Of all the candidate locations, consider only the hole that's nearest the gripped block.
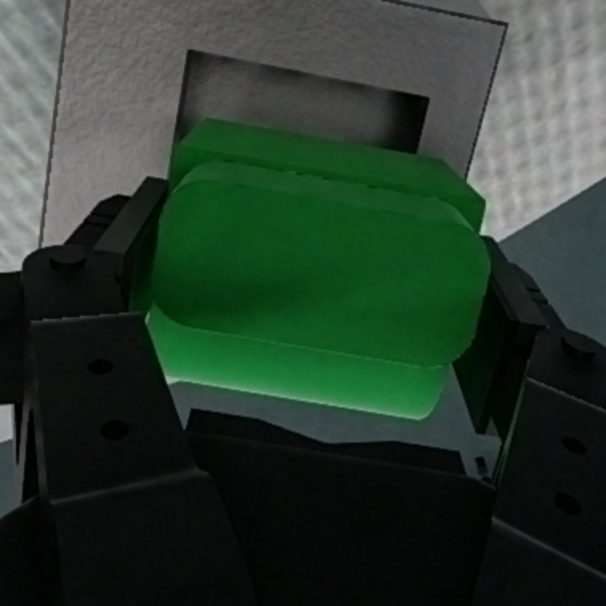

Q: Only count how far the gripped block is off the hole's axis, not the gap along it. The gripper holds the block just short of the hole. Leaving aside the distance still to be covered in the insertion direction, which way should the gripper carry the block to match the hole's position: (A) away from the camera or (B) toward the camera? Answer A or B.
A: B
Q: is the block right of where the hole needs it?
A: yes
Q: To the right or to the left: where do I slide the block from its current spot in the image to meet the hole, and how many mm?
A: To the left, 5.3 mm
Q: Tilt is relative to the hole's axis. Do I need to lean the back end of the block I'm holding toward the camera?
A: No.
